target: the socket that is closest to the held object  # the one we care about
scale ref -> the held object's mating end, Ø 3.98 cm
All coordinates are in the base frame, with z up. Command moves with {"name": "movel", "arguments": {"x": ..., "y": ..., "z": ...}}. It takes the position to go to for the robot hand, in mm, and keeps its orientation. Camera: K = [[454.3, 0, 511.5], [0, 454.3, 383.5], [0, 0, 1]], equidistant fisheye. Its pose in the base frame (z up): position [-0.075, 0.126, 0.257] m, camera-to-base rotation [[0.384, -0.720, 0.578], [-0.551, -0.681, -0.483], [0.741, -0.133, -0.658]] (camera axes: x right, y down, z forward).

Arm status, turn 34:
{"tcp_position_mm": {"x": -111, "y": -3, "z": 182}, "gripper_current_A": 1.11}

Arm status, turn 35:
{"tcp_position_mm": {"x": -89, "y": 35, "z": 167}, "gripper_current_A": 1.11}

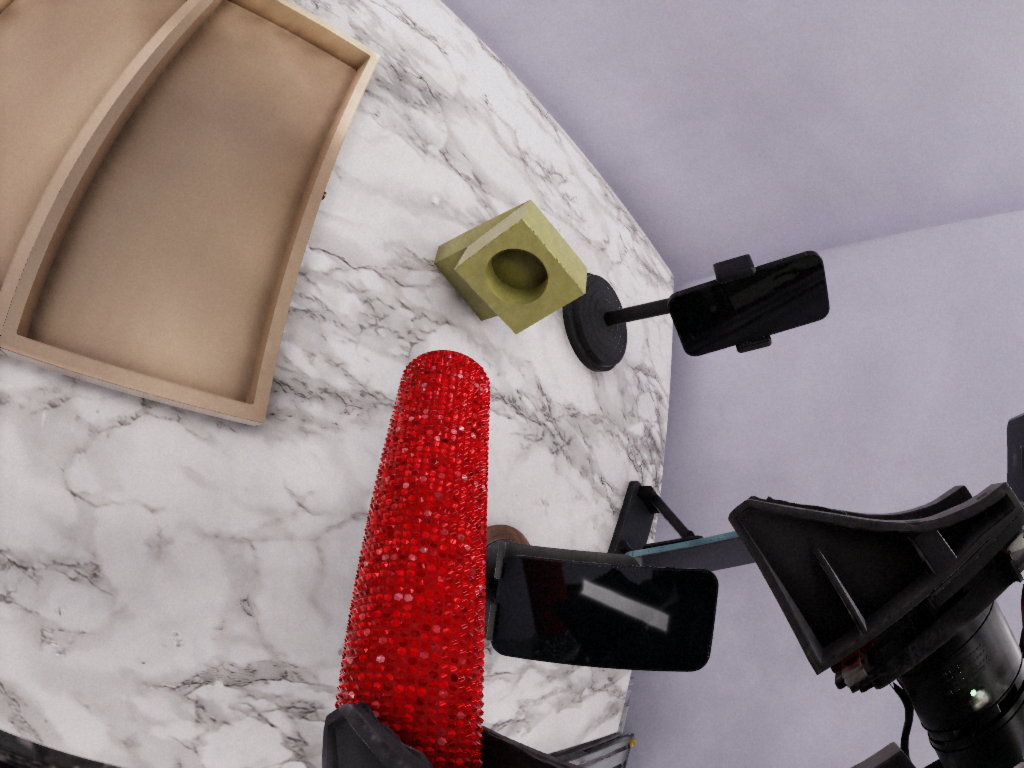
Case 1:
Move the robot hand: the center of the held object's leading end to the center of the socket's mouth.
{"name": "movel", "arguments": {"x": 21, "y": 22, "z": 143}}
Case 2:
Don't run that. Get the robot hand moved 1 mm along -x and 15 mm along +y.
{"name": "movel", "arguments": {"x": -90, "y": 50, "z": 167}}
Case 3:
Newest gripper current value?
1.11 A
